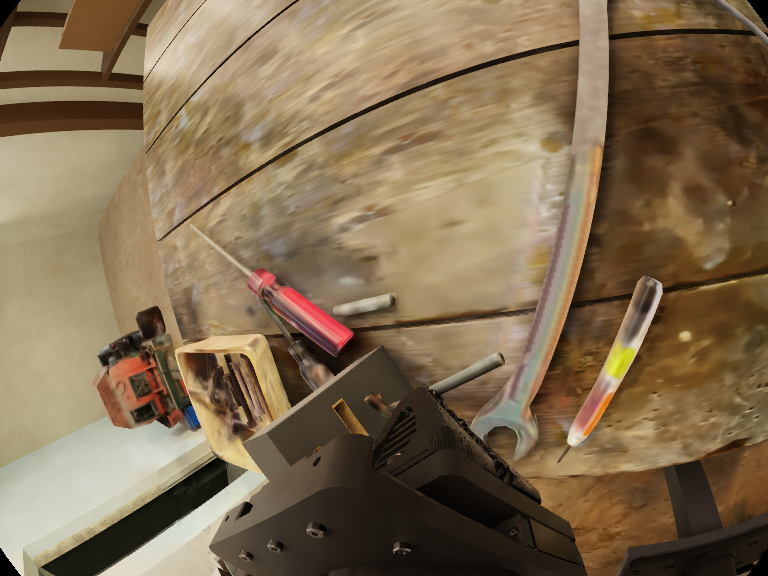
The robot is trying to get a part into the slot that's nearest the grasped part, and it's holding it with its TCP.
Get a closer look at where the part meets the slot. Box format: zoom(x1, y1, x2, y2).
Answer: zoom(260, 270, 520, 530)
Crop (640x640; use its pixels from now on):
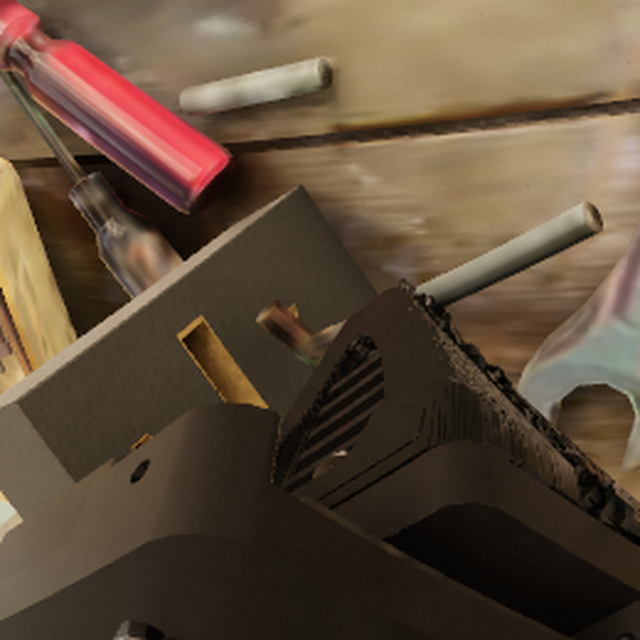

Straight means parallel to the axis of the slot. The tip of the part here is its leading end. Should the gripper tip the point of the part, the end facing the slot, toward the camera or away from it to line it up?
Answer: Toward the camera

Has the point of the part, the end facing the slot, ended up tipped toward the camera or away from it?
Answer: Away from it

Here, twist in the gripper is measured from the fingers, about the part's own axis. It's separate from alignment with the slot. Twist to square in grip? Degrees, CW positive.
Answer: -4°

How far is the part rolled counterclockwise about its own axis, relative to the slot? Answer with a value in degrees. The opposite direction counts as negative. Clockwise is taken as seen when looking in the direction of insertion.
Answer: 15

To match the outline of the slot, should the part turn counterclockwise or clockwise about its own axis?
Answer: clockwise

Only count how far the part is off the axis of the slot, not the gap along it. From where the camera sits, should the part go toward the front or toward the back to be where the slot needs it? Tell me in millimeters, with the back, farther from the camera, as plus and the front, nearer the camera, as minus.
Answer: -7.3 mm

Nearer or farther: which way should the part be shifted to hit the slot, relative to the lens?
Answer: Nearer
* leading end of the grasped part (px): (302, 352)
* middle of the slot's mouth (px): (229, 380)
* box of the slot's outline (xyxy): [181, 320, 275, 440]
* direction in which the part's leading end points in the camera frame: [-0.59, 0.52, 0.61]
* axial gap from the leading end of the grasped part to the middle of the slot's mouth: 18.6 mm
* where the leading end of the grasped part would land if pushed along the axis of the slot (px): (250, 373)
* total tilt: 7°
